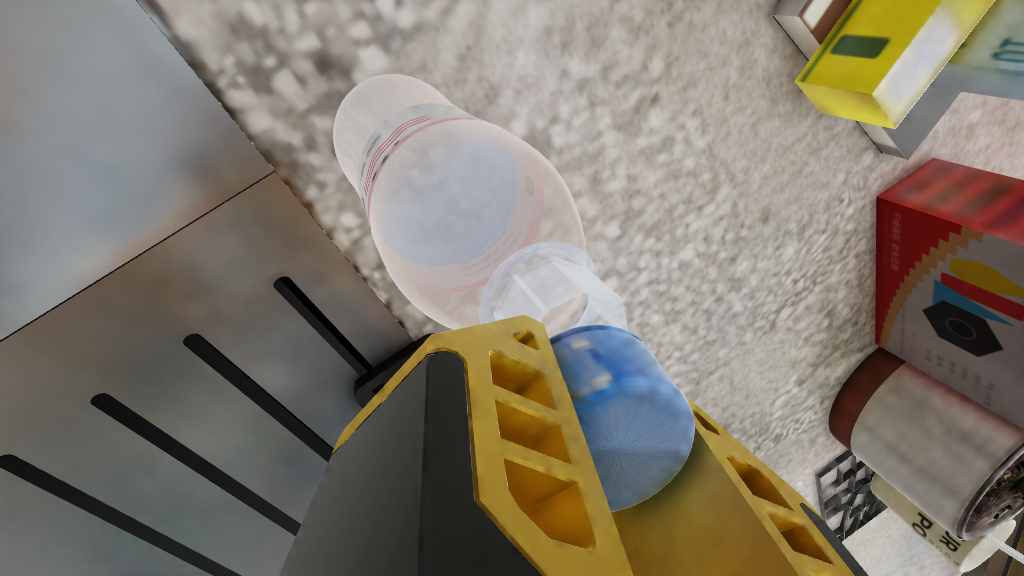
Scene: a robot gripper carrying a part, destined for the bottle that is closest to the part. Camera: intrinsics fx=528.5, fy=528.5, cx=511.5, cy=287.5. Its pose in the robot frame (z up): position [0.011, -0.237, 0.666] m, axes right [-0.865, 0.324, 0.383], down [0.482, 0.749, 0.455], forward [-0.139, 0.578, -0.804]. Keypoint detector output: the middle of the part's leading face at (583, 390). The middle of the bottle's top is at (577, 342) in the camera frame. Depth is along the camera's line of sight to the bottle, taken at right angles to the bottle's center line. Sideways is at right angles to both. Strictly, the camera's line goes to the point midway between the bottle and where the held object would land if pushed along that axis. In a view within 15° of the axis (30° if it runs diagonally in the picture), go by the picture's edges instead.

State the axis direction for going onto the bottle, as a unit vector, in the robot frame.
[0.00, 0.00, -1.00]

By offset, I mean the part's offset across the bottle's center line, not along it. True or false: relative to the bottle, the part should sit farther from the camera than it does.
False

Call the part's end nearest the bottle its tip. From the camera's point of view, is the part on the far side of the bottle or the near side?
The far side

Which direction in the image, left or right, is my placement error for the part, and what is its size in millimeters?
Left, 5.6 mm

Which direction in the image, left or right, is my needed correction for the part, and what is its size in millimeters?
Right, 5.6 mm

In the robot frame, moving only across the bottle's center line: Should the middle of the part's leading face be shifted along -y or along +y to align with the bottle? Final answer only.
-y

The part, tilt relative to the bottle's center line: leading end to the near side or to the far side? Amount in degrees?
far side, 10°

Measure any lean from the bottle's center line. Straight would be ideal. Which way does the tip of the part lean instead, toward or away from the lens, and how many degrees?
Away from the lens, 10°

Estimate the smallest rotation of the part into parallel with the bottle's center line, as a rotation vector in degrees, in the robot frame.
[-9, -9, 0]

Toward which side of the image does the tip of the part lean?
Right

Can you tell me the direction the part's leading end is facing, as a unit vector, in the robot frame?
[-0.15, 0.15, -0.98]
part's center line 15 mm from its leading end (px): (609, 438)
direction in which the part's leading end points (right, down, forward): [-0.19, -0.41, 0.89]

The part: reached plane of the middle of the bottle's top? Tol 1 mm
no
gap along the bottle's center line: 0.0076 m
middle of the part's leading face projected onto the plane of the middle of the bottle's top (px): (566, 369)
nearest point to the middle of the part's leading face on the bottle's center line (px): (595, 362)
